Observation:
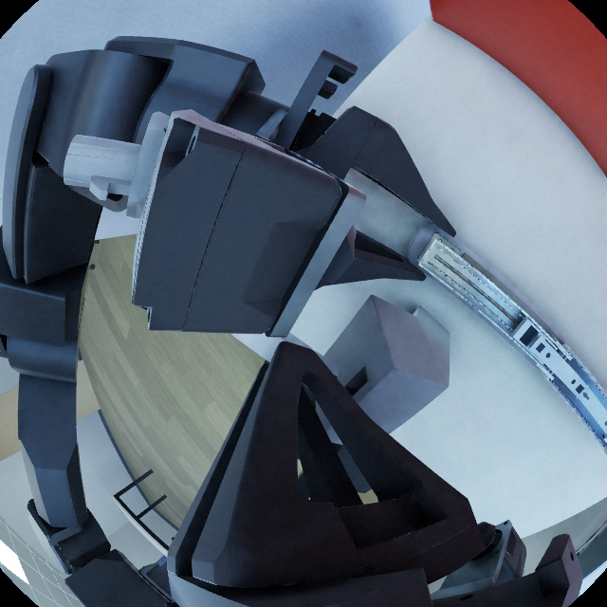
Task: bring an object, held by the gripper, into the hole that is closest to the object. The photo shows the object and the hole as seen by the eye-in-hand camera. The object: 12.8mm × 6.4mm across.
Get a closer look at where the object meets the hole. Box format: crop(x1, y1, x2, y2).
crop(200, 290, 390, 480)
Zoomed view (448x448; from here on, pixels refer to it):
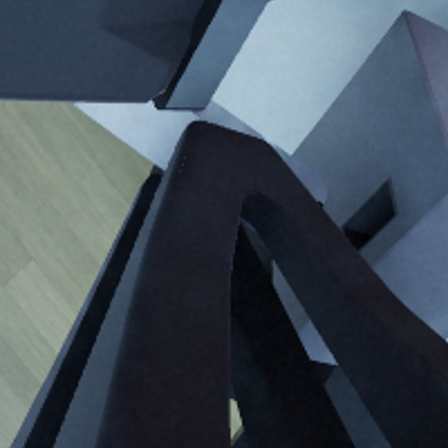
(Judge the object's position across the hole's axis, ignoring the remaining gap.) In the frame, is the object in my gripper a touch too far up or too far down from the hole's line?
down
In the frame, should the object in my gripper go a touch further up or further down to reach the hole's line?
up
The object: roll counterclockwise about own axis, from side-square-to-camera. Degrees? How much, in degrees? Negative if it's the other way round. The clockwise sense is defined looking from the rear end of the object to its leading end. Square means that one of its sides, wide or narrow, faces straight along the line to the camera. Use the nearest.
-36
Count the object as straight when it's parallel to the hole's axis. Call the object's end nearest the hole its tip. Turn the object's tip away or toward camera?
away
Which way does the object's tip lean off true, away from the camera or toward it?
Toward
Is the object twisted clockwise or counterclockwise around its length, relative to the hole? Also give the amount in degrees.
Counterclockwise, 4 degrees
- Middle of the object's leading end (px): (304, 215)
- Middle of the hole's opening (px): (367, 221)
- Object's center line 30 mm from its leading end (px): (157, 113)
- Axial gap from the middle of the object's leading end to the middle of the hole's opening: 12.1 mm
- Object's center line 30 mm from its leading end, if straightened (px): (137, 158)
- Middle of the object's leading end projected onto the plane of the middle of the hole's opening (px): (363, 234)
